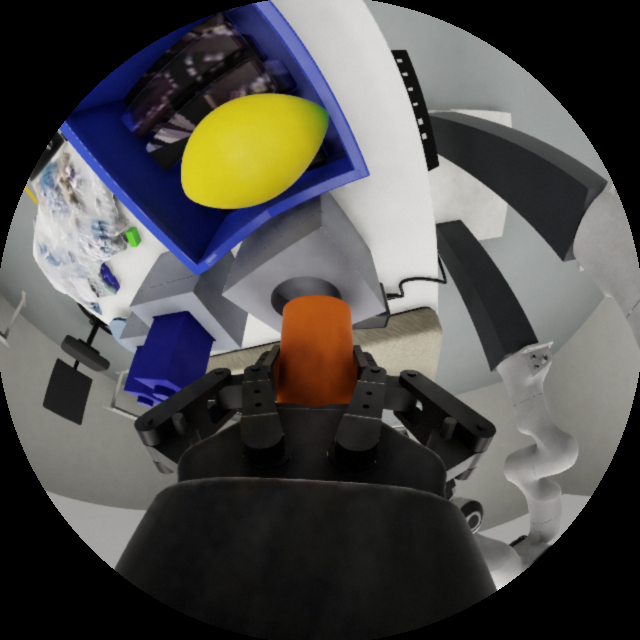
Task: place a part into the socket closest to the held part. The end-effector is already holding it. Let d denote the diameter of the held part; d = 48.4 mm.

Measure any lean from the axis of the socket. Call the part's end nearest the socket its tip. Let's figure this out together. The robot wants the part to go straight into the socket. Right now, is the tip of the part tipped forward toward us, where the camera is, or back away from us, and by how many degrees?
Forward toward us, 10 degrees.
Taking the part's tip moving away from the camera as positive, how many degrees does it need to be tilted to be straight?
10°
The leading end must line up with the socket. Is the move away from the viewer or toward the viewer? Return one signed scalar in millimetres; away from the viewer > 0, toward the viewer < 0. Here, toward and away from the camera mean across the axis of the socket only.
+0.6
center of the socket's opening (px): (306,302)
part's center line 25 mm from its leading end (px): (316,345)
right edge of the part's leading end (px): (350,313)
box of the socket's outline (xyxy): [270, 276, 341, 322]
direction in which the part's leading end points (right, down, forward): [0.01, -0.91, 0.42]
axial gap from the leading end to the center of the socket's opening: 9.1 mm
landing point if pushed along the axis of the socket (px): (317,302)
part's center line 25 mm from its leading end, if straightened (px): (317,342)
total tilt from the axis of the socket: 10°
